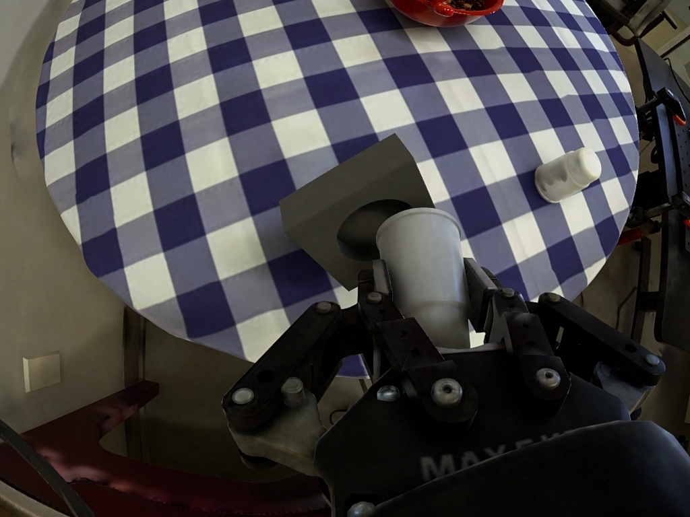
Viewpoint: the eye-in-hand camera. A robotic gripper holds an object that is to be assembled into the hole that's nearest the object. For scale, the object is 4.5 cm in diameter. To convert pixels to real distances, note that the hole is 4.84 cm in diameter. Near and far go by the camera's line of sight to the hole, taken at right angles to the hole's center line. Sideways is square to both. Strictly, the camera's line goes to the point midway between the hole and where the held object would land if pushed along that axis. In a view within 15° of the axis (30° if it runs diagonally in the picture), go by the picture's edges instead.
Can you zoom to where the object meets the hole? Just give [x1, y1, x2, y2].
[300, 100, 580, 380]
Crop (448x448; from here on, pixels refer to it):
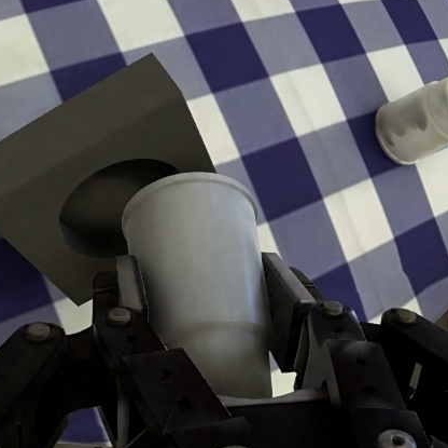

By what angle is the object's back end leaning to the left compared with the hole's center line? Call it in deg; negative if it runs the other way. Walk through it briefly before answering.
Leading end at x=189, y=218
50 mm back along its center line: x=207, y=358
If it were straight, that would be at x=254, y=344
The difference has a component of 48.3 px to the left
At about 3.54 px/mm, that's 48.3 / 3.54 = 13.6 mm
Its back end leans asin(13.6 / 50) = 16° that way, so its leading end points to the right
Answer: 16
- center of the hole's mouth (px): x=125, y=212
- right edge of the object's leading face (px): x=255, y=202
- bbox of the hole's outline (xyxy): [58, 158, 188, 258]
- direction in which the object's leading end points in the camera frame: [0.01, -0.82, 0.57]
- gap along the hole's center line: 15.9 mm
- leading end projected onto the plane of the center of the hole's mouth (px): x=172, y=186
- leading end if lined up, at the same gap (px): x=139, y=245
